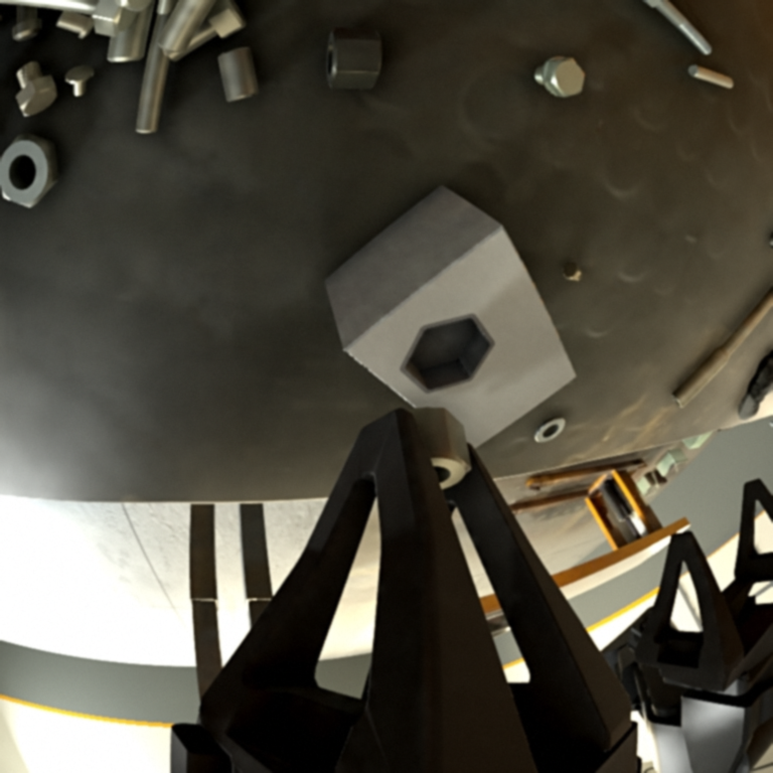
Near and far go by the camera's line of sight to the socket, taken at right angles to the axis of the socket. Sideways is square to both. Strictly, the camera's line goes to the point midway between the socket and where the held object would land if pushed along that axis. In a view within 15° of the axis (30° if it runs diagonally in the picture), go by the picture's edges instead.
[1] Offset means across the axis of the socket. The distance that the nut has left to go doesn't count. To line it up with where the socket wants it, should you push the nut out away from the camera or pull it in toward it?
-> Pull in

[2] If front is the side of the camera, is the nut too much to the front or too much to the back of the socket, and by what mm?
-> Too much to the back, 10.9 mm.

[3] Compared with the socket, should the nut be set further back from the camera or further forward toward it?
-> Further forward

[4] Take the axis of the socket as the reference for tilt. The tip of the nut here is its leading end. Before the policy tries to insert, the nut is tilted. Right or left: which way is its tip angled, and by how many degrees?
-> Right, 14 degrees

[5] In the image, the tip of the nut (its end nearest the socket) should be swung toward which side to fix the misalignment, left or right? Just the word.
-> left

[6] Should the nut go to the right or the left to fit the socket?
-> It should go to the right.

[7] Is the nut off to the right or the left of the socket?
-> It's off to the left.
